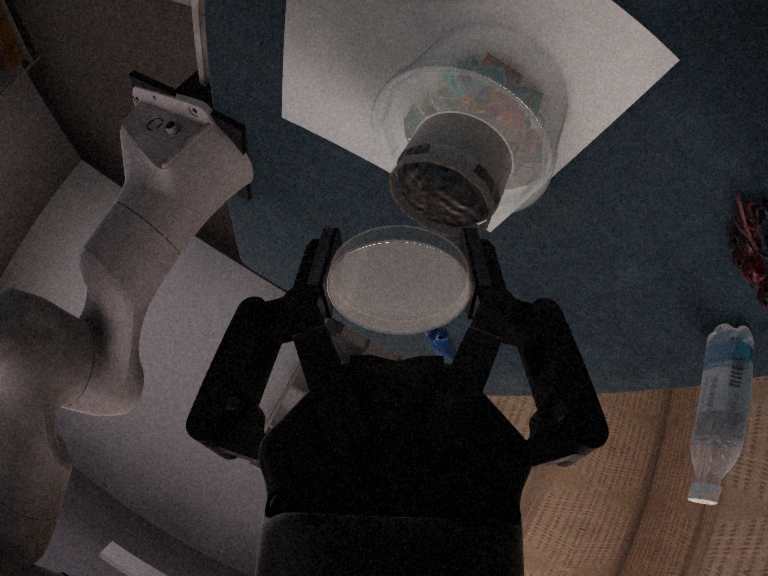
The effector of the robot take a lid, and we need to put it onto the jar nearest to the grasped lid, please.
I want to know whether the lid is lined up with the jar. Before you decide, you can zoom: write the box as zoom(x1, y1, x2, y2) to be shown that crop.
zoom(300, 140, 550, 390)
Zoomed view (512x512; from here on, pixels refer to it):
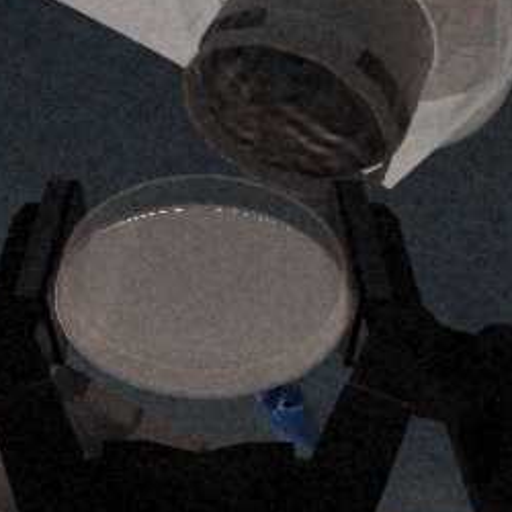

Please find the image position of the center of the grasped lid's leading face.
(203, 287)

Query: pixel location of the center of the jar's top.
(283, 126)

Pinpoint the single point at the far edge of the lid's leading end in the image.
(177, 369)

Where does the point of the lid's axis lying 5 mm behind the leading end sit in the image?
(203, 305)

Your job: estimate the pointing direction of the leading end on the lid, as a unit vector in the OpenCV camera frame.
[0.05, -0.75, 0.66]

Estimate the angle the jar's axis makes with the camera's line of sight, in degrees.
53

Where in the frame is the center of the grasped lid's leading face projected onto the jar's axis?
(202, 281)

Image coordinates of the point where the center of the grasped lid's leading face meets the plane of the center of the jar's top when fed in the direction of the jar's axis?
(283, 132)

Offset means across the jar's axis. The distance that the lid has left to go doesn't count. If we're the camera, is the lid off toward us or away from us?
away from us

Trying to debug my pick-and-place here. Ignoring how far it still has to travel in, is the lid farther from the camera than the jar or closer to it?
Farther

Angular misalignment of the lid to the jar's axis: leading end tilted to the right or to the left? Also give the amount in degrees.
19 degrees left

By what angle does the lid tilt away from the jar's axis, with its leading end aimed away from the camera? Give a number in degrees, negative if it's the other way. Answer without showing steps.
+22
